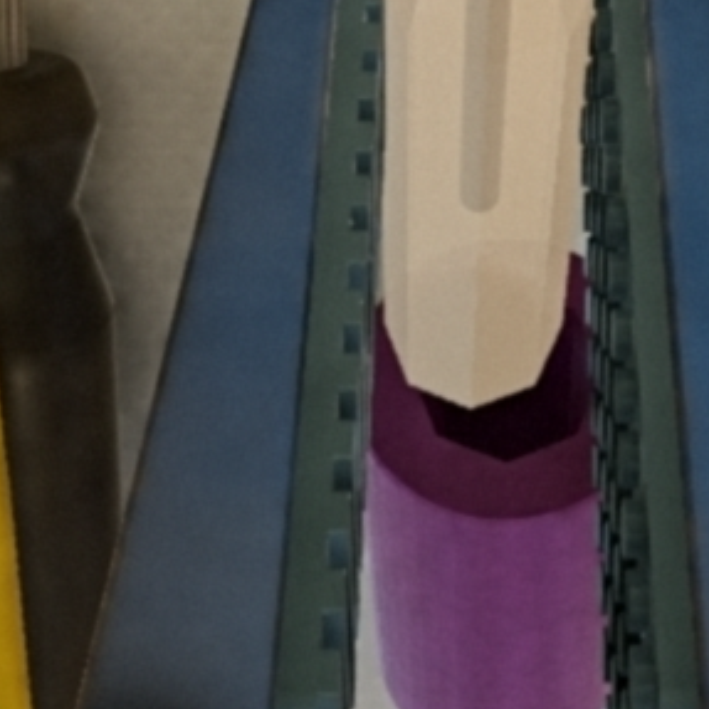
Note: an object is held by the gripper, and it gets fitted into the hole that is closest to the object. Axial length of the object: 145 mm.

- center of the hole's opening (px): [507, 370]
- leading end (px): [472, 334]
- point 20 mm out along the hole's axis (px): [509, 254]
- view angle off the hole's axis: 28.9°
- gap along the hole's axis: 7.4 mm
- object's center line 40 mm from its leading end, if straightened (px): [470, 63]
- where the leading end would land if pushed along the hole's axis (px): [473, 375]
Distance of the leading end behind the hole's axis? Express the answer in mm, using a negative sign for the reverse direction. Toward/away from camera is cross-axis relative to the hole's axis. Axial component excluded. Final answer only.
-0.4
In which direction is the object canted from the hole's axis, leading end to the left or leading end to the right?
left
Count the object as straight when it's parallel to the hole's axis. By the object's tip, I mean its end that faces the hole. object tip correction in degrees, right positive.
1.7
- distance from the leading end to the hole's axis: 3.3 mm
